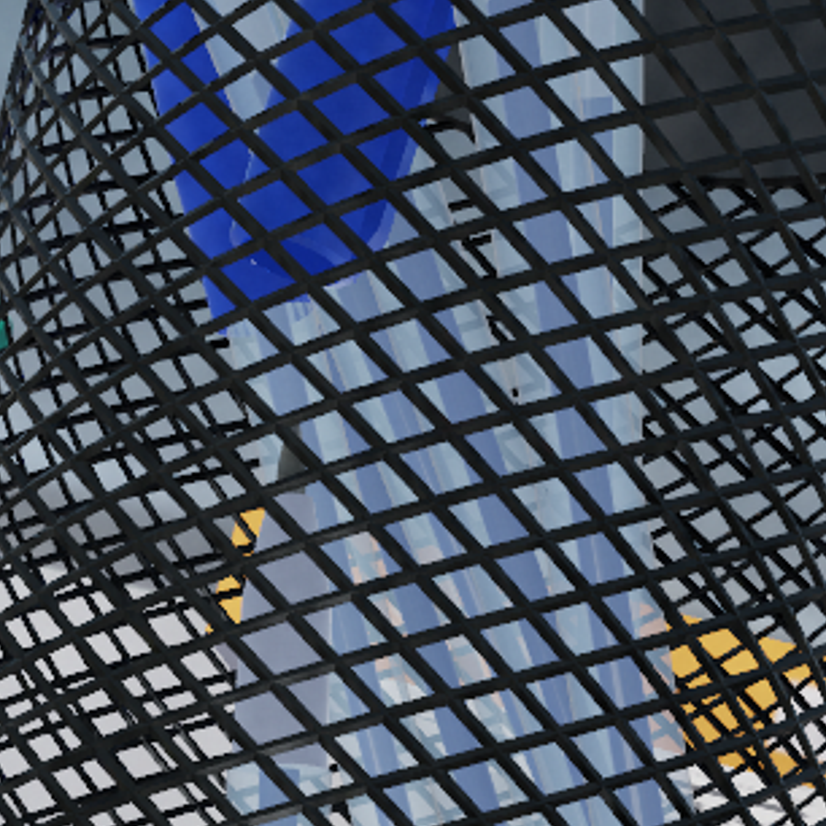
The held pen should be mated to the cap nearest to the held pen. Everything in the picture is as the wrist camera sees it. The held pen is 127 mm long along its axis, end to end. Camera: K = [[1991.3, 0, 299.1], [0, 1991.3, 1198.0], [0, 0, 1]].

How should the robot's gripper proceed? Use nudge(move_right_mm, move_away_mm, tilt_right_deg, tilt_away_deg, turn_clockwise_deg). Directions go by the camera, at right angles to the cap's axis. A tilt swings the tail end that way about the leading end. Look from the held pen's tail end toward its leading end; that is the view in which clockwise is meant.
nudge(-3.1, 3.3, -14, 2, 0)
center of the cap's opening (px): (291, 260)
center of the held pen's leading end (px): (294, 411)
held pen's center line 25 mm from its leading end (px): (279, 770)
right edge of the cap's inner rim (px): (342, 278)
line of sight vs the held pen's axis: 74°
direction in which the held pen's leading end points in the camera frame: [0.04, -0.99, -0.09]
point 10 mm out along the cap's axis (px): (251, 398)
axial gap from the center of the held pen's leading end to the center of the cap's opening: 11 mm
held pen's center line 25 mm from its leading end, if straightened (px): (194, 755)
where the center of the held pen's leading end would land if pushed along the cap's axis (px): (338, 259)
